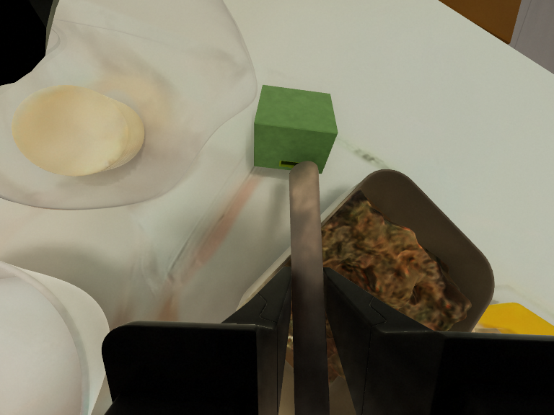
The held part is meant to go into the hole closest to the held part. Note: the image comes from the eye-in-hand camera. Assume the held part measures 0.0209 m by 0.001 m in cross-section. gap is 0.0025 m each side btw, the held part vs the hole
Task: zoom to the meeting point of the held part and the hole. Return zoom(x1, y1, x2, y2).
zoom(240, 70, 400, 230)
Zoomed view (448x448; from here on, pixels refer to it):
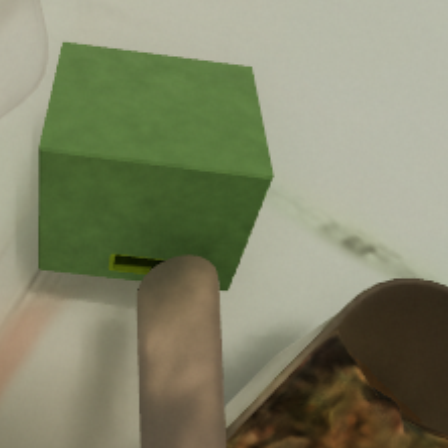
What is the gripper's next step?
Turn the held part 28° clockwise, as seen from its back end. Move the held part 5.1 mm to the left and 15.4 mm further from the camera. Then slide it straight in.
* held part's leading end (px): (175,257)
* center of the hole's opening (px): (157,267)
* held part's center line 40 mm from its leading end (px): (180,385)
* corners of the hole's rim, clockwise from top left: (115,254), (202,264), (197,279), (112,270)
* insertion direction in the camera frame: [0.06, -0.81, 0.58]
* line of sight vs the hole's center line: 42°
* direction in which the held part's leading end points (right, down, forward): [0.05, -0.83, 0.55]
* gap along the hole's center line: 13.5 mm
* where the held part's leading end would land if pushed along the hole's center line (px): (174,224)
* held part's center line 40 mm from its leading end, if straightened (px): (178,382)
